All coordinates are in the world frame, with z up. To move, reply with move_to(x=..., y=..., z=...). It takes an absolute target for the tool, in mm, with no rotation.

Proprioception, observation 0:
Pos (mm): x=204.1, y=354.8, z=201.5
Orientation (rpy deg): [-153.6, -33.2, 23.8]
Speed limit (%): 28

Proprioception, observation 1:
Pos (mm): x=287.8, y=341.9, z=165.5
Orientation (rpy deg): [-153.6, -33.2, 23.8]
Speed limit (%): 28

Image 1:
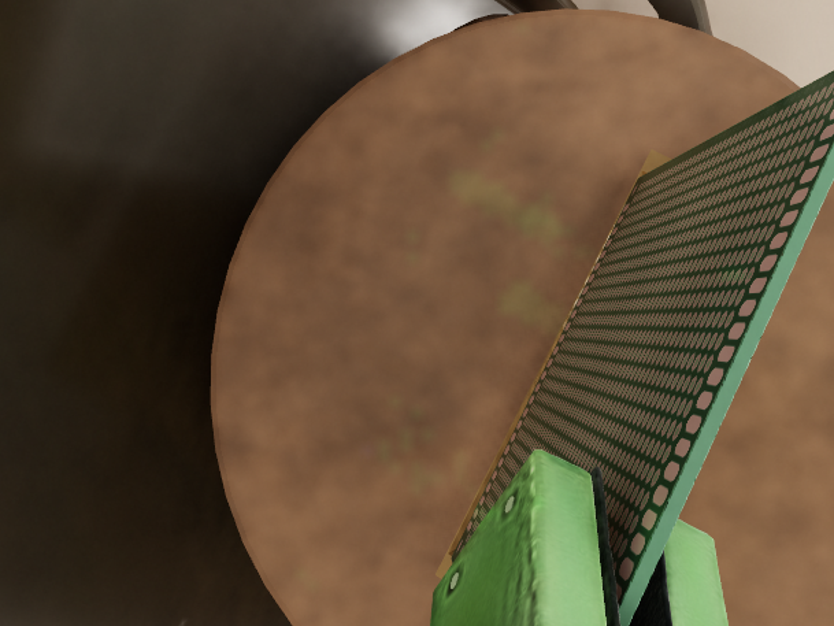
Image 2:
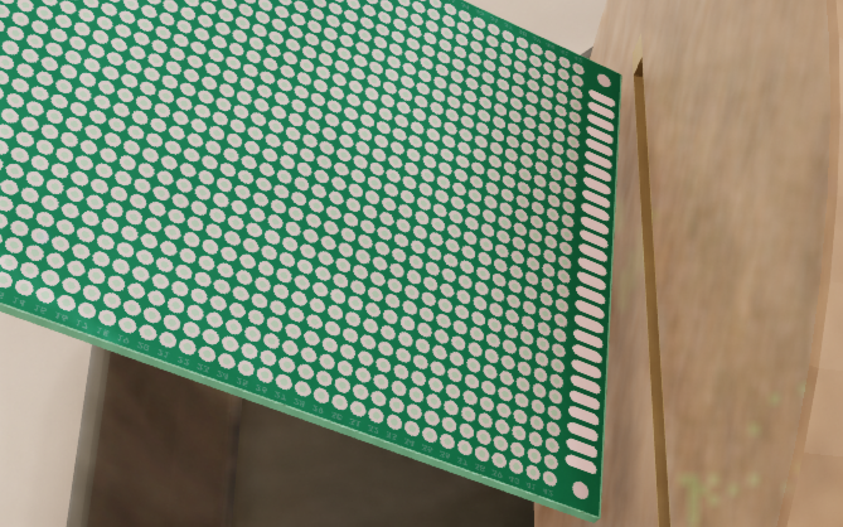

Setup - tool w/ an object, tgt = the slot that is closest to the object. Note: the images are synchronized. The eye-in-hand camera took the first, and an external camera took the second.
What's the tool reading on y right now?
341.9
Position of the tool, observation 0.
x=204.1, y=354.8, z=201.5
